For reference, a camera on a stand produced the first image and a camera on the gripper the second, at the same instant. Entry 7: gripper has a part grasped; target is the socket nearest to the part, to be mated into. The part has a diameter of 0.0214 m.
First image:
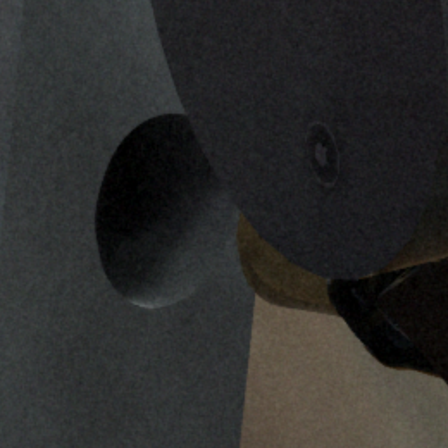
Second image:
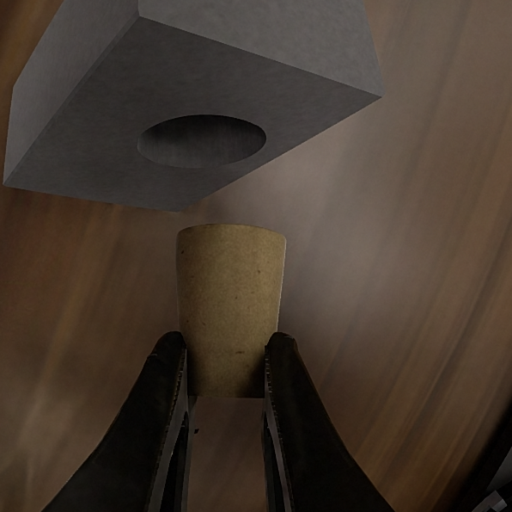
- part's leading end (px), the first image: x=298, y=226
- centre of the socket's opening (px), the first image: x=165, y=209
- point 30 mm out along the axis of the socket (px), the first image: x=331, y=244
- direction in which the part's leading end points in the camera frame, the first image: [-0.59, -0.19, 0.78]
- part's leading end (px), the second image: x=230, y=238
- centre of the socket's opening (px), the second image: x=201, y=144
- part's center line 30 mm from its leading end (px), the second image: x=225, y=394
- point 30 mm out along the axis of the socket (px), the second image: x=211, y=292
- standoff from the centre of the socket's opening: 19 mm
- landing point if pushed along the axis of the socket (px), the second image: x=223, y=146
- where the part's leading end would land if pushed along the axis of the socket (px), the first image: x=191, y=204
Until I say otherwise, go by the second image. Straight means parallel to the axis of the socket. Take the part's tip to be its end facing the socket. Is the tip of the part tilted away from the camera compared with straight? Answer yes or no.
yes
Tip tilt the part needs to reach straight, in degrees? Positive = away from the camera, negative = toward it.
-2°
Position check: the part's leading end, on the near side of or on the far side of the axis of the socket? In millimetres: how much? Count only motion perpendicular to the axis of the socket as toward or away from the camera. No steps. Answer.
far side, 2 mm
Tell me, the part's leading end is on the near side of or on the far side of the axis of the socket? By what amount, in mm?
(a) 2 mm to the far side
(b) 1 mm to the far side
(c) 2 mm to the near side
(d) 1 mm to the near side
a
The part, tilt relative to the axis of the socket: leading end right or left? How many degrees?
right, 7°
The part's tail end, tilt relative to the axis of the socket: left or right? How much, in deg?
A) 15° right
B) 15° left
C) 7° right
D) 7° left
D
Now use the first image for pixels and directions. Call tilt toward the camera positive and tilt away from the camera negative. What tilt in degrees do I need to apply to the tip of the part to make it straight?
+6°
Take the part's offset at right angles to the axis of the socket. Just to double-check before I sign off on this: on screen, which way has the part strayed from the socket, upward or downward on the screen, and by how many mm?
Upward, 1 mm
